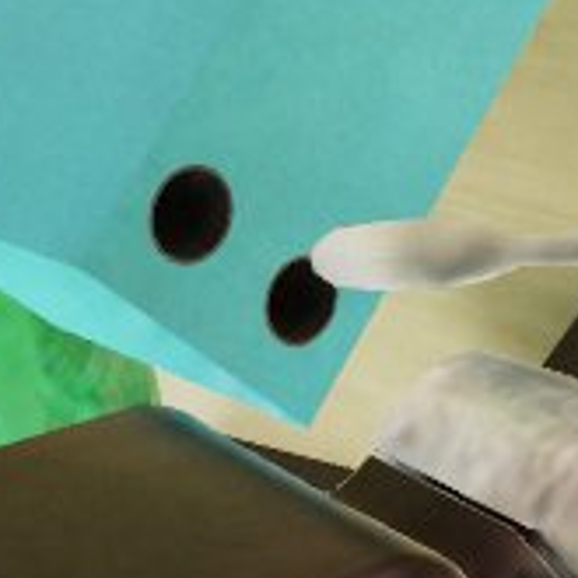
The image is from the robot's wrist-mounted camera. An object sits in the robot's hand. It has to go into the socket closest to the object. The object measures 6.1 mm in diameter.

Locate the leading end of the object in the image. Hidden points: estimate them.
(318, 258)

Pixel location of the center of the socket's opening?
(192, 214)

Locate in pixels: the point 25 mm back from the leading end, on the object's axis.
(547, 249)

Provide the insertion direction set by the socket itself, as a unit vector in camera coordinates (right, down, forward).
[-0.69, -0.17, 0.70]

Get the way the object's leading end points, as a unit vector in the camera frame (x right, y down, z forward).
[-0.80, 0.05, 0.59]

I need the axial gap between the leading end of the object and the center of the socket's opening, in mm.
28.0 mm

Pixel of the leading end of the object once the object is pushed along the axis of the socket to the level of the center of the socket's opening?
(145, 206)

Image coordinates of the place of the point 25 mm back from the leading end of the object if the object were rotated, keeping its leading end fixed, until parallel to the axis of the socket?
(514, 318)

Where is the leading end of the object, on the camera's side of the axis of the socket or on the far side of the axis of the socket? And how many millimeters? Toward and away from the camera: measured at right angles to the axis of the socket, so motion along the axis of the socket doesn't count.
camera's side, 6.0 mm

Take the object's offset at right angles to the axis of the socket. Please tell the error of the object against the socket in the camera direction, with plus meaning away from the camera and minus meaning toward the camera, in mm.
-6.0 mm

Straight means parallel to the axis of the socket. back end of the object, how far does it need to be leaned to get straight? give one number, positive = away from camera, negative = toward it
-6°

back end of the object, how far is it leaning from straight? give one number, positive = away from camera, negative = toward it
+6°

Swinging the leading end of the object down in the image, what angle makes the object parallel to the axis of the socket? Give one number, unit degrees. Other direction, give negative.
-14

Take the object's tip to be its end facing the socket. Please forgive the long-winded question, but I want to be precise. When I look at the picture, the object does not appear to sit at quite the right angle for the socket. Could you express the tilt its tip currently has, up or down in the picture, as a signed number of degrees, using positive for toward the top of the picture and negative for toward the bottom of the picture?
-14°
